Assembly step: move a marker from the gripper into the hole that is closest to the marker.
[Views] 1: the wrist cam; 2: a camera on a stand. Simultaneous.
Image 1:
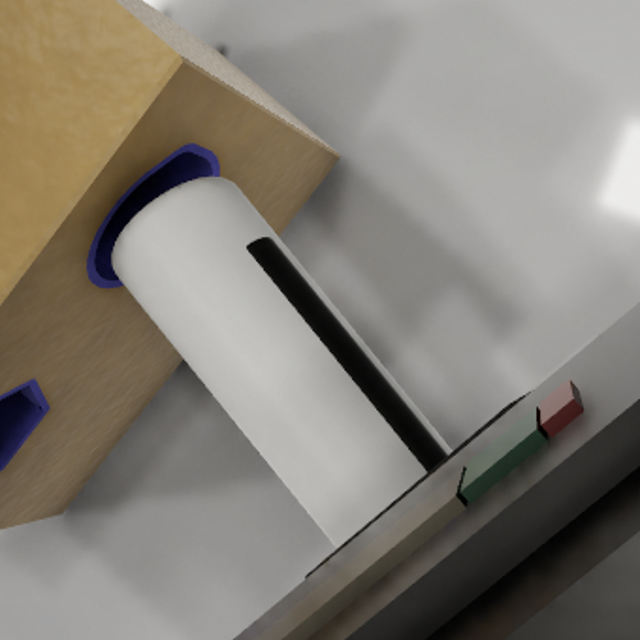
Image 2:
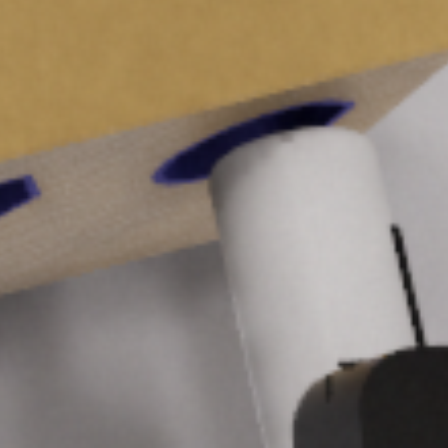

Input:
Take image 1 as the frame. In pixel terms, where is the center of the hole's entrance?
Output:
(157, 216)
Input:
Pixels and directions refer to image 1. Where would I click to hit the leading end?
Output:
(169, 219)
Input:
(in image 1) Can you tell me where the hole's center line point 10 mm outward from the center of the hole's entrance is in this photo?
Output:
(221, 271)
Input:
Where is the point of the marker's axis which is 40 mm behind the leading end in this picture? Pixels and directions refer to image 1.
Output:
(388, 490)
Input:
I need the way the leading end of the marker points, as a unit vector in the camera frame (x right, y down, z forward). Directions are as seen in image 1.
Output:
[-0.63, -0.77, 0.03]
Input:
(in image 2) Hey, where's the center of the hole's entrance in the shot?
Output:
(253, 141)
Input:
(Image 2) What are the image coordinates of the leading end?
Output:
(288, 152)
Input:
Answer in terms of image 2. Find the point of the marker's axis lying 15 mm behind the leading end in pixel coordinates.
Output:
(319, 293)
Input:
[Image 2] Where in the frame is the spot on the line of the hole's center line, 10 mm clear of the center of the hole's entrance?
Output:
(289, 233)
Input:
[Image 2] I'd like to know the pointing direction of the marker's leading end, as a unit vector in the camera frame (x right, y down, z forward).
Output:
[-0.18, -0.93, 0.31]
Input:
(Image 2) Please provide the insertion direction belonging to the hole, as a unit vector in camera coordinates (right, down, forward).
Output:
[-0.34, -0.92, 0.22]
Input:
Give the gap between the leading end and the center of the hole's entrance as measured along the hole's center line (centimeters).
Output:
0.28 cm
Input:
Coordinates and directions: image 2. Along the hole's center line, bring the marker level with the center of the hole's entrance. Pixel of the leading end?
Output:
(278, 126)
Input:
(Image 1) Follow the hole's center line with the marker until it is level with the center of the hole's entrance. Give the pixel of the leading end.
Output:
(150, 204)
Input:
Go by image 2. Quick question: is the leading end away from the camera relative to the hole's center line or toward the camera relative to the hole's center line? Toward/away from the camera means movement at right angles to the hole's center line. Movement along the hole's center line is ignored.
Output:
toward
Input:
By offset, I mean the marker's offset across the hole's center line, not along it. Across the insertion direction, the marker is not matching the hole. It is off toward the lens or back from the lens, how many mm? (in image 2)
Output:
Toward the lens, 2.2 mm.
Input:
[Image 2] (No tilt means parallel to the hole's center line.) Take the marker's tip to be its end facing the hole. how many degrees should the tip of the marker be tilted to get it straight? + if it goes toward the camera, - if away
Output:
+6°
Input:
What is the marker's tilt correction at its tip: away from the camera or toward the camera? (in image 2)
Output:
The tip needs 6° toward the camera.
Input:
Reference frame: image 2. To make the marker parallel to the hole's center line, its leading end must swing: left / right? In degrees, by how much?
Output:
left, 8°
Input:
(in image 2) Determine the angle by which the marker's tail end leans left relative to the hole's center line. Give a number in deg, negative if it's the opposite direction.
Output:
8
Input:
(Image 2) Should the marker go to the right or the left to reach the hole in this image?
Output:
The left
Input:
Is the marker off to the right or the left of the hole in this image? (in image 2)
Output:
The right
